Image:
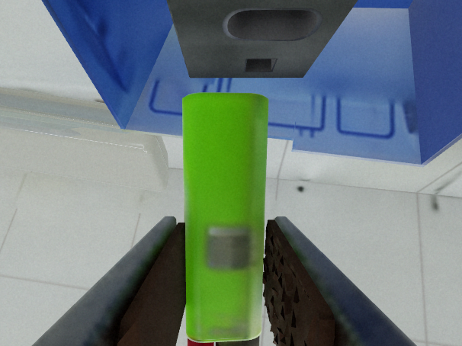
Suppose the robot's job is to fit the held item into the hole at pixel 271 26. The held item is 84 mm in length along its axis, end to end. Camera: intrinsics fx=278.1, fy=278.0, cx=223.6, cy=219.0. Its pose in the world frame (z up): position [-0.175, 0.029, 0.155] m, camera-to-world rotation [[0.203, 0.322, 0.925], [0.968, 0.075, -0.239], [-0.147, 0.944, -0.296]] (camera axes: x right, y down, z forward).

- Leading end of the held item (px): (225, 96)
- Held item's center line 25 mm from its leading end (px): (225, 182)
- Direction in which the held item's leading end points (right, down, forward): [0.00, -0.99, -0.11]
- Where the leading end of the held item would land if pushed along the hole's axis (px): (225, 17)

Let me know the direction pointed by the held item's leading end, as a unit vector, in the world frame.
[-0.42, -0.05, -0.91]

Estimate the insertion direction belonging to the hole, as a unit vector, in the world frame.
[-0.42, -0.05, -0.91]

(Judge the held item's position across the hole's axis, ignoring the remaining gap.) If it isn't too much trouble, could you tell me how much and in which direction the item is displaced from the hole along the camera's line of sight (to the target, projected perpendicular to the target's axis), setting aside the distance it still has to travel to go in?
5 mm toward the camera

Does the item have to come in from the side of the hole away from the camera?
No

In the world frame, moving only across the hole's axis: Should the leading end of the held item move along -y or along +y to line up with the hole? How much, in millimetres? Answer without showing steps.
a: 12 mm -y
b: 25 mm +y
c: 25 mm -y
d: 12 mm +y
d

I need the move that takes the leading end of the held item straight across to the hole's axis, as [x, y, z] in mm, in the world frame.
[6.5, 12.4, -3.7]
